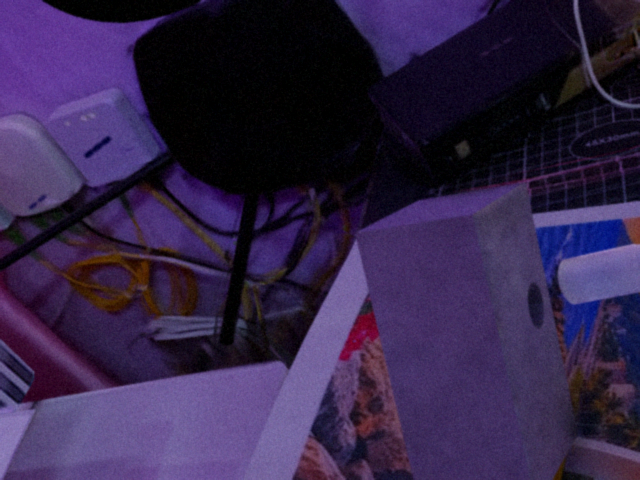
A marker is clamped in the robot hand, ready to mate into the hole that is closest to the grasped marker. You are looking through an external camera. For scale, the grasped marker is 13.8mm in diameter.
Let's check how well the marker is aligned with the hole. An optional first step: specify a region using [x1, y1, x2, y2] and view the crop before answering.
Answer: [450, 220, 640, 410]
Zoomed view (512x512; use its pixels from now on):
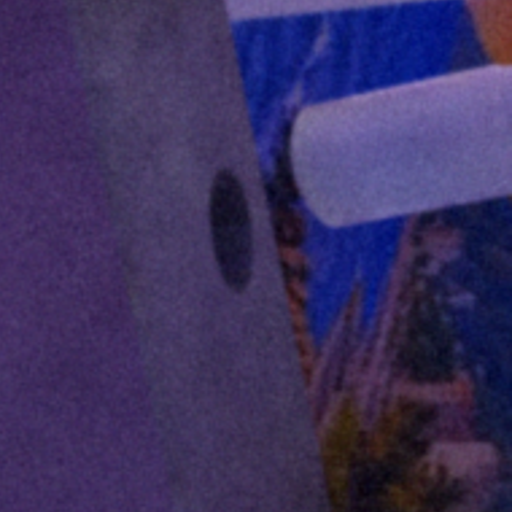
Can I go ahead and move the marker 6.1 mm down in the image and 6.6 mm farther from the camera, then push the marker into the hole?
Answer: No. Swing the marker's tail end 6 degrees down in the image and 6 degrees farther from the camera, pivoting on its leading end. Then make that move, and push it straight in.
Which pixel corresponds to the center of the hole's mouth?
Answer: (231, 230)
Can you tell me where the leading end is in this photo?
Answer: (311, 168)
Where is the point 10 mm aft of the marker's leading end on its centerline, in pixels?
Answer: (396, 150)
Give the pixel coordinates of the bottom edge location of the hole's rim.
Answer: (239, 294)
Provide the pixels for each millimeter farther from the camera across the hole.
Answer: 2.8
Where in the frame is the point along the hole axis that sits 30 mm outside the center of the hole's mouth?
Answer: (495, 206)
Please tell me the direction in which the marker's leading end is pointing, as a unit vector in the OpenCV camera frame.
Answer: [-0.77, 0.23, 0.60]
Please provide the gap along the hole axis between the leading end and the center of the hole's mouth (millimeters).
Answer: 12.2
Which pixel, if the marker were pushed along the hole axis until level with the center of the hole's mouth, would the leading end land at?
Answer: (207, 179)
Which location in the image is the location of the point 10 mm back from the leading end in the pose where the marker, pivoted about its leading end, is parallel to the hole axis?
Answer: (401, 159)
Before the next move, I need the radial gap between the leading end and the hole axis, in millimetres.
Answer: 9.0
